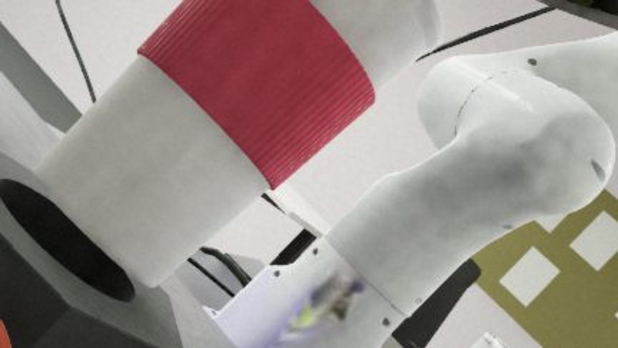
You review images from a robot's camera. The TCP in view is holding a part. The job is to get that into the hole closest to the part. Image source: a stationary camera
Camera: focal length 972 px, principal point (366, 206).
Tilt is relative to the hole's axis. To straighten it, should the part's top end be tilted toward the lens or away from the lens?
Toward the lens, 8 degrees.
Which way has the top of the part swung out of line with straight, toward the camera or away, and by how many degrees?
Away from the camera, 8°
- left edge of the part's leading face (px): (30, 172)
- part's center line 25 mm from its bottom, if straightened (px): (135, 187)
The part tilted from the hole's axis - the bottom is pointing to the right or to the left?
left
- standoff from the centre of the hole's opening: 9.2 mm
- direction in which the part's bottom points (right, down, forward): [-0.70, 0.70, -0.13]
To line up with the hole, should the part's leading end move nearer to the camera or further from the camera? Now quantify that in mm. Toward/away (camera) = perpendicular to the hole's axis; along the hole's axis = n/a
Hard to tell from this view: probably between 2.0 mm nearer and 8.0 mm further. A closer look or another angle would help.
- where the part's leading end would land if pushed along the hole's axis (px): (76, 247)
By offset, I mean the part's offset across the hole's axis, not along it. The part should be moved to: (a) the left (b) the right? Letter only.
a
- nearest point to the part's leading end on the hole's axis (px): (84, 223)
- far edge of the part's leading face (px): (95, 226)
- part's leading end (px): (92, 231)
